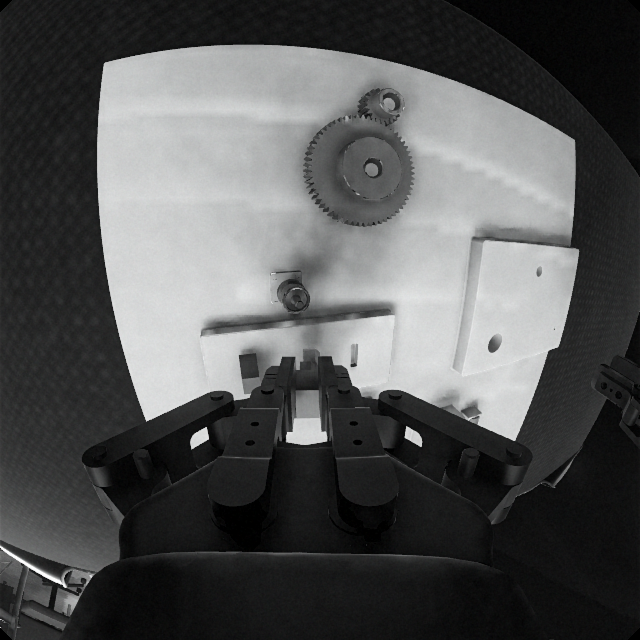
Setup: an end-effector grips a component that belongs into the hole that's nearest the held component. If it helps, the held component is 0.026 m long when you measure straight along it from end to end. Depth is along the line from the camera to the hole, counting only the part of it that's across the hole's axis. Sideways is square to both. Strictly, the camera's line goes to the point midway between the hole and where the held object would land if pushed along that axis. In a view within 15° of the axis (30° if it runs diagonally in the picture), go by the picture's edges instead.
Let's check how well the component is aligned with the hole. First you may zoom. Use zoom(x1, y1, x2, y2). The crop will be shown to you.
zoom(250, 320, 350, 420)
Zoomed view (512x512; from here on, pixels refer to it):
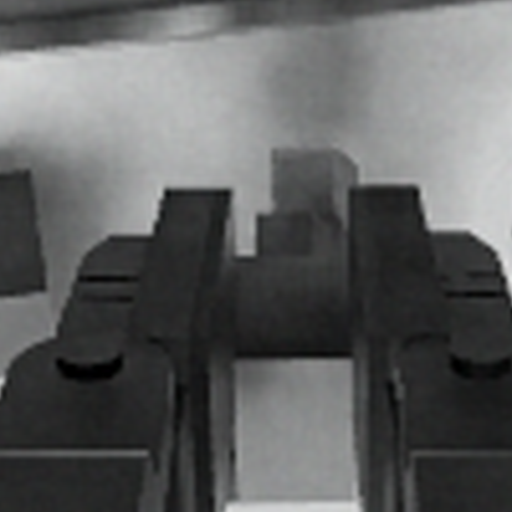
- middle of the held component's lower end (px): (295, 269)
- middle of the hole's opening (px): (316, 215)
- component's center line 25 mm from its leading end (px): (295, 428)
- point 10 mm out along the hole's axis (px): (339, 258)
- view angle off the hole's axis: 32°
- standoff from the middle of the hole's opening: 6.2 mm
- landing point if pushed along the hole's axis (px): (282, 243)
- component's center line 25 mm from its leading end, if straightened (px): (355, 393)
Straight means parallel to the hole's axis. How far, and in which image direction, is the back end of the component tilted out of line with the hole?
16° to the left
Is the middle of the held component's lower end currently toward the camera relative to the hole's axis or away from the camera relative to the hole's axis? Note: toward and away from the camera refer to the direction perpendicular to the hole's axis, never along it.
away
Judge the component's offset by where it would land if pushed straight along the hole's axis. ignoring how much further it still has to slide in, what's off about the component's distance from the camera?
it's too far
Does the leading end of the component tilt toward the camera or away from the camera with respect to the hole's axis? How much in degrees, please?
toward, 3°
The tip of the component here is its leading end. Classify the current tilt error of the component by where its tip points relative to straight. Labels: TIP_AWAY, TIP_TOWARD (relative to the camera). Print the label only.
TIP_TOWARD
